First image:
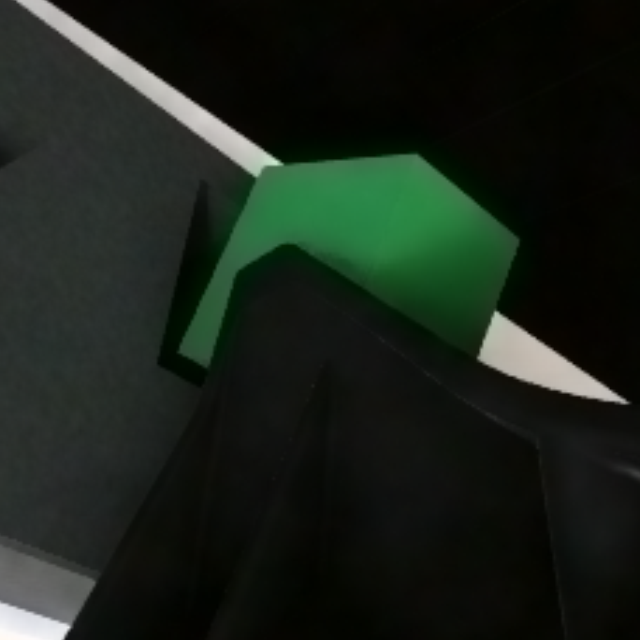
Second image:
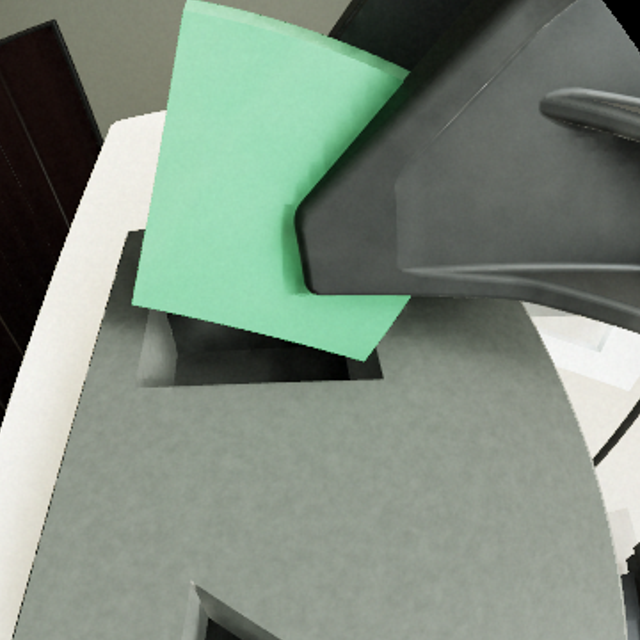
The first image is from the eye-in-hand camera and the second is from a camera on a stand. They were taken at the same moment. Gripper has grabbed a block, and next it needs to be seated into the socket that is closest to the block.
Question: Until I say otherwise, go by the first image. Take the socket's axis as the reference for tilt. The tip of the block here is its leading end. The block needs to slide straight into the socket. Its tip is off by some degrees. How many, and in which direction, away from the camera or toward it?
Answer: 17 degrees, away from the camera.
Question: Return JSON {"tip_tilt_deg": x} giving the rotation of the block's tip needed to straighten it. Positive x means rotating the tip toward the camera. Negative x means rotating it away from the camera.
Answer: {"tip_tilt_deg": 17}
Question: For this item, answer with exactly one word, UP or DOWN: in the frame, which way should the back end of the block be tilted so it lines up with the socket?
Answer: UP
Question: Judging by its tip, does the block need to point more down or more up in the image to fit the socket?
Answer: down
